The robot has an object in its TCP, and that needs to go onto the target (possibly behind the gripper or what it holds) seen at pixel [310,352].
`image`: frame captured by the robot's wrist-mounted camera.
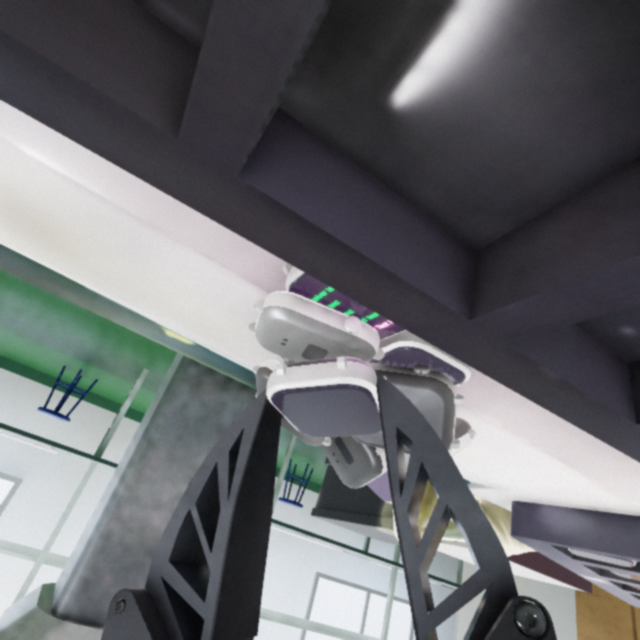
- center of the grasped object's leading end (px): (332, 384)
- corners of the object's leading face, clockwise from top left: (267, 361), (365, 350), (386, 404), (307, 410)
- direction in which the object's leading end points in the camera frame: [0.05, -0.81, 0.59]
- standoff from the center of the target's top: 9.3 mm
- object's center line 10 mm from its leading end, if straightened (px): (324, 410)
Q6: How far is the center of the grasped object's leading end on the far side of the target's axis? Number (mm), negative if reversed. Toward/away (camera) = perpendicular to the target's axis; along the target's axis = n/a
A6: +0.4
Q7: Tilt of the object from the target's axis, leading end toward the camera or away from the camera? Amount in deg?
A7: 7 degrees away
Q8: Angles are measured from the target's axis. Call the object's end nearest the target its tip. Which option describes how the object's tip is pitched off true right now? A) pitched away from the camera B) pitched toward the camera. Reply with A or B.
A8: A
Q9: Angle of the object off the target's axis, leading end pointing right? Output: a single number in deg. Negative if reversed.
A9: -12
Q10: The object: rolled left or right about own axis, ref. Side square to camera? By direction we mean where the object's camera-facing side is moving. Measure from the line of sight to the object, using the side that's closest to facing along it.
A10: left
